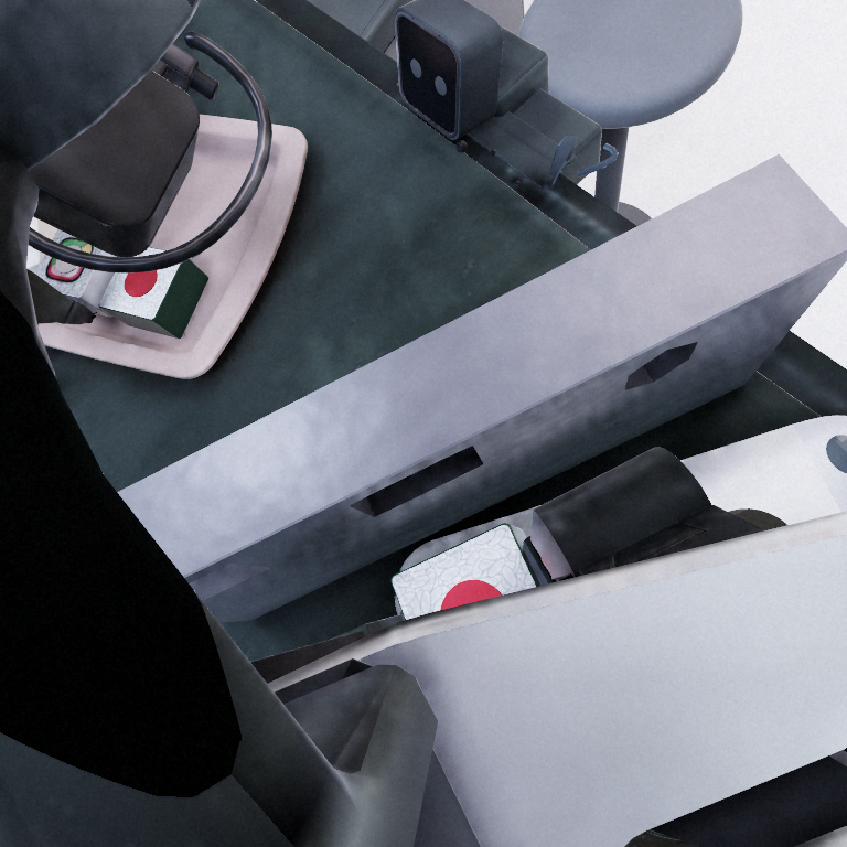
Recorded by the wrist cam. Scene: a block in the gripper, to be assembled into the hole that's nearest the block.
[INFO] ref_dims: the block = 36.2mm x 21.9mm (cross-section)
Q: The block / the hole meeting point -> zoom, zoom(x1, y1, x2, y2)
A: zoom(290, 370, 550, 630)
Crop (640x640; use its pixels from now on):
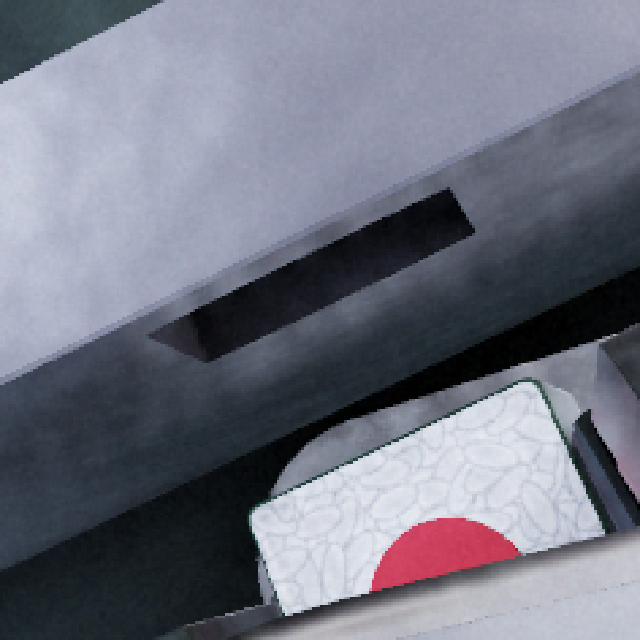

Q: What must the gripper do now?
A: Roll the block 6.4 degrees clockwise, as seen from its back end. Move the block 2.2 mm left and 6.4 mm toward the camera. Then guide it straight in.

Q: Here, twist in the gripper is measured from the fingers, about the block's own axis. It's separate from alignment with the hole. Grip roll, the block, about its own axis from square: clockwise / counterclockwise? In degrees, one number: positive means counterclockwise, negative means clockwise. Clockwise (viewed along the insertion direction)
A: +4.6

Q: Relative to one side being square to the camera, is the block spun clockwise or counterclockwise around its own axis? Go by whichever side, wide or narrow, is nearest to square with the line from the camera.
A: Counterclockwise
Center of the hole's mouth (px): [319, 281]
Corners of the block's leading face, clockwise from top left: [242, 510], [534, 371], [568, 385], [306, 508]
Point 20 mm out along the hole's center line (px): [388, 441]
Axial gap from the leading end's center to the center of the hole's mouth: 20.5 mm
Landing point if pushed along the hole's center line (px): [342, 287]
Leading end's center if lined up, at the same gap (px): [390, 445]
